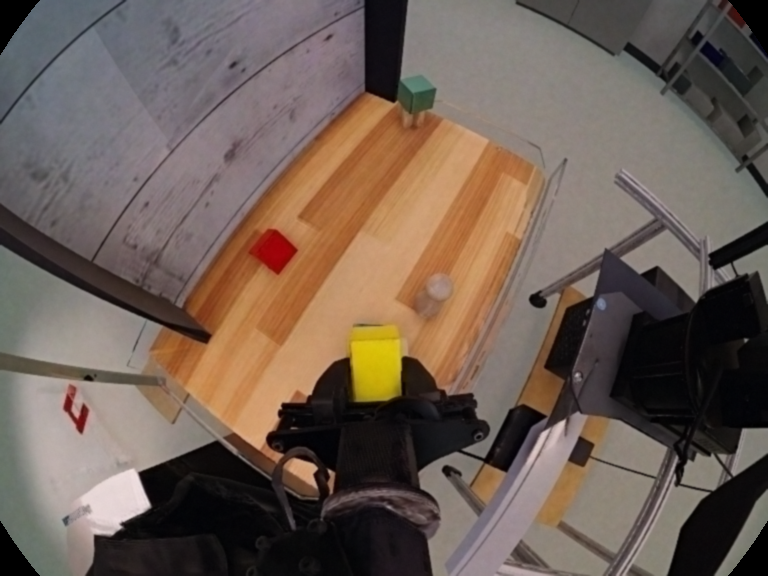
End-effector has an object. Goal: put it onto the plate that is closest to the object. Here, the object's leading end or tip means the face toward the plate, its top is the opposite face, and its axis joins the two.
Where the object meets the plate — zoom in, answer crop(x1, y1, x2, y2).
crop(300, 280, 460, 440)
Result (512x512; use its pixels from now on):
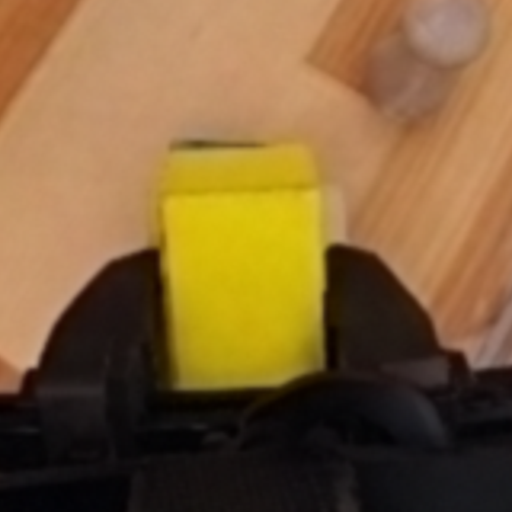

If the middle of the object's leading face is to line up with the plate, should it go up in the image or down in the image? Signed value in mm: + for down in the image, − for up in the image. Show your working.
Leading end at (247, 290), plate at (250, 290)
Gap along the axis ≈ 12.5 mm
Pushed straight on, it lands at (246, 291)
Its miss has a component of 1.6 px down in the image
Scale that way ≈ 4.62 px/mm
Offset = 1.6 / 4.62 = 0.3 mm
Answer: -0.3

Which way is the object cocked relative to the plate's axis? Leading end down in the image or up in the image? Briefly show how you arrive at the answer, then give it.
Leading end at (247, 290)
20 mm back along its center line: (247, 332)
If it were straight, that would be at (249, 288)
The difference has a component of 43.5 px down in the image
At about 5.42 px/mm, that's 43.5 / 5.42 = 8.0 mm
Its top leans asin(8.0 / 20) = 24° that way, so its leading end points up in the image
Answer: up

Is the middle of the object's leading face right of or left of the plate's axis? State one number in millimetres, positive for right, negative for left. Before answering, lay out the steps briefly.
Leading end at (247, 290), plate at (250, 290)
Gap along the axis ≈ 12.5 mm
Pushed straight on, it lands at (246, 291)
Its miss has a component of 3.4 px left
Scale that way ≈ 4.67 px/mm
Offset = 3.4 / 4.67 = 0.7 mm
Answer: -0.7

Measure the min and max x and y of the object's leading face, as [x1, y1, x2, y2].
[166, 141, 322, 422]

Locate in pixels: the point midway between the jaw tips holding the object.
(247, 293)

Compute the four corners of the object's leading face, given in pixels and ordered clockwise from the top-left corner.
(166, 149), (310, 141), (322, 415), (190, 422)

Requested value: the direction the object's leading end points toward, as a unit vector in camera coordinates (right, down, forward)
[-0.02, -0.13, 0.99]
